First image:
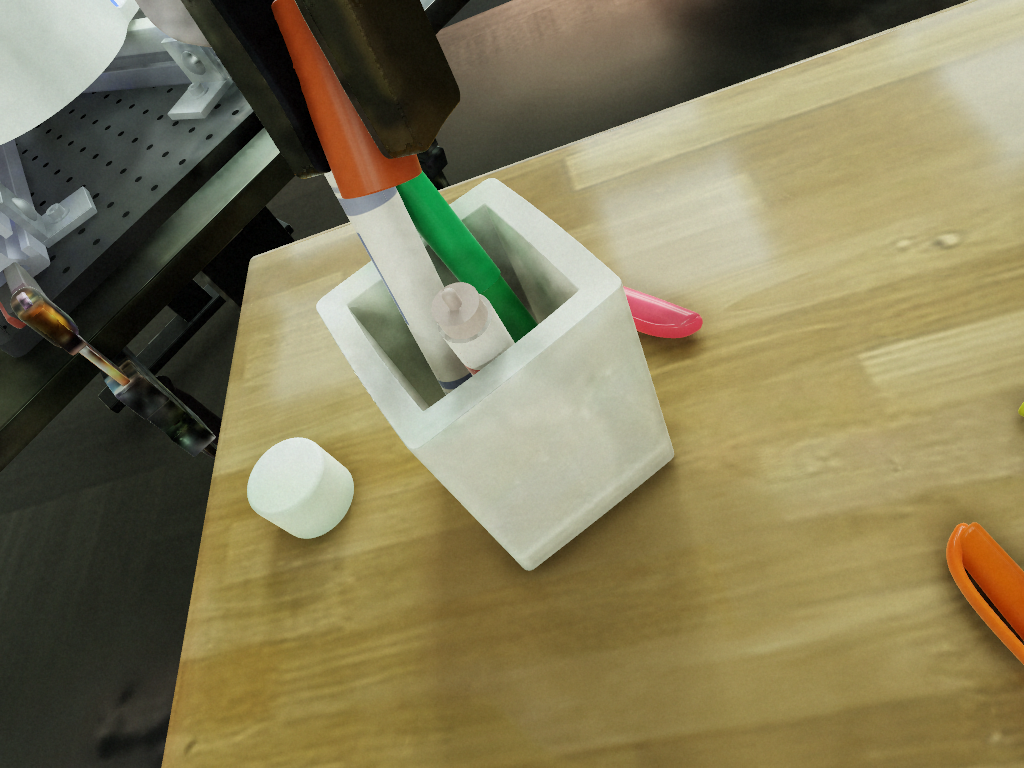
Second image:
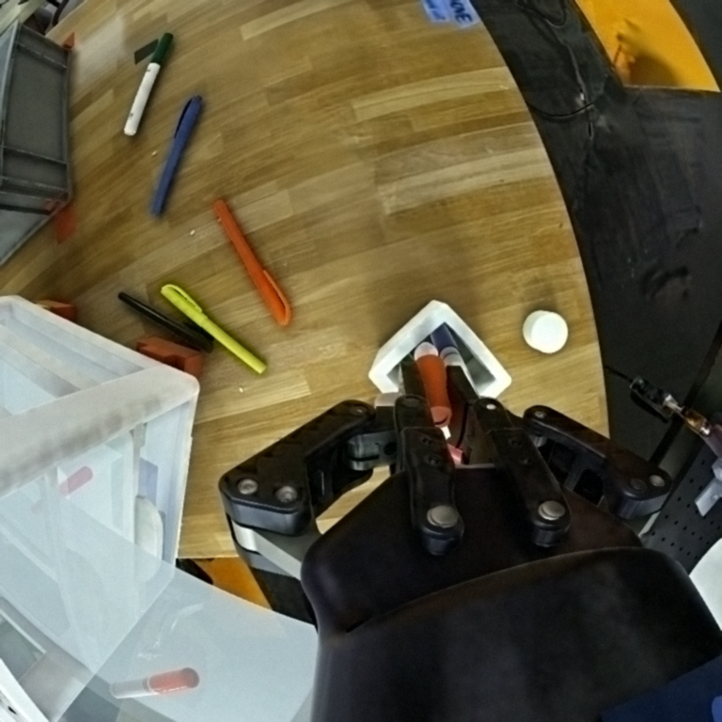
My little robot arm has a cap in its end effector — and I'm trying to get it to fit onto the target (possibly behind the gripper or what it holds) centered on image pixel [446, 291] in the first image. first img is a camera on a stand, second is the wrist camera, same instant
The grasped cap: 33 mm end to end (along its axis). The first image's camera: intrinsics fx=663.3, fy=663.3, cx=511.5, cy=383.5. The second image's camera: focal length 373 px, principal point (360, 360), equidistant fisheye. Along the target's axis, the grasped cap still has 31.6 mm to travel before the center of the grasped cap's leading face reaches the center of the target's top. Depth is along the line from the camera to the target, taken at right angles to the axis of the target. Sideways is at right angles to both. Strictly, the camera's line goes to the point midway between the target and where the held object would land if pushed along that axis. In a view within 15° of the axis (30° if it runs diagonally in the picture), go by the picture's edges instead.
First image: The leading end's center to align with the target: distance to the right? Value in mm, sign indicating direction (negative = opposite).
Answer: -0.3
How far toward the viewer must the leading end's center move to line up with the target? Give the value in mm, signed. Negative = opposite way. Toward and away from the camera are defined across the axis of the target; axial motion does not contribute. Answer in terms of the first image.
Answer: -0.4
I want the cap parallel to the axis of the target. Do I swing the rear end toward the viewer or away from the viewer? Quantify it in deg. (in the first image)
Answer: 26 degrees toward
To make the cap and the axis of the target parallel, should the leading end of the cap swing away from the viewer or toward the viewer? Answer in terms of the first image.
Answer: Away
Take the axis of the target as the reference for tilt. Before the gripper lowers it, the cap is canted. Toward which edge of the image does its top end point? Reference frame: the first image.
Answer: Right
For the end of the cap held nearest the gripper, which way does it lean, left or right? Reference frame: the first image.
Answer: right
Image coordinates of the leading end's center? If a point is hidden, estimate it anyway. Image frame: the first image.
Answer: (382, 185)
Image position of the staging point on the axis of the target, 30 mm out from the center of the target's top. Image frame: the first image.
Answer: (384, 191)
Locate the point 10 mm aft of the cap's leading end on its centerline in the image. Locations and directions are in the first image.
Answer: (362, 131)
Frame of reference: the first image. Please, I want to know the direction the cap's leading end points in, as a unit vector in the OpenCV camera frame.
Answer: [0.27, 0.86, 0.44]
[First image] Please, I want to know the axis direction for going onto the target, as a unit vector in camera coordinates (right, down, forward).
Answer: [0.32, 0.53, 0.79]
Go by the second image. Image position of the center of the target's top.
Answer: (426, 356)
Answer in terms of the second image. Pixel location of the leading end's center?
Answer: (428, 367)
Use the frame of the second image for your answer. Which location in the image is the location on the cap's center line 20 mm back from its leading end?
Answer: (433, 396)
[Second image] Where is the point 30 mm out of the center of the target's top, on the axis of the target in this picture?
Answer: (429, 367)
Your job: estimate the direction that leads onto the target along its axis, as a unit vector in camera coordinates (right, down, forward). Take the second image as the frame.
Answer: [0.12, -0.18, 0.98]
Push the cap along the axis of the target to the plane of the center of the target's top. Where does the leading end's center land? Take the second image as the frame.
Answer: (425, 356)
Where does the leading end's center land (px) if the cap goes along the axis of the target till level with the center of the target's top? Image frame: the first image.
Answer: (448, 291)
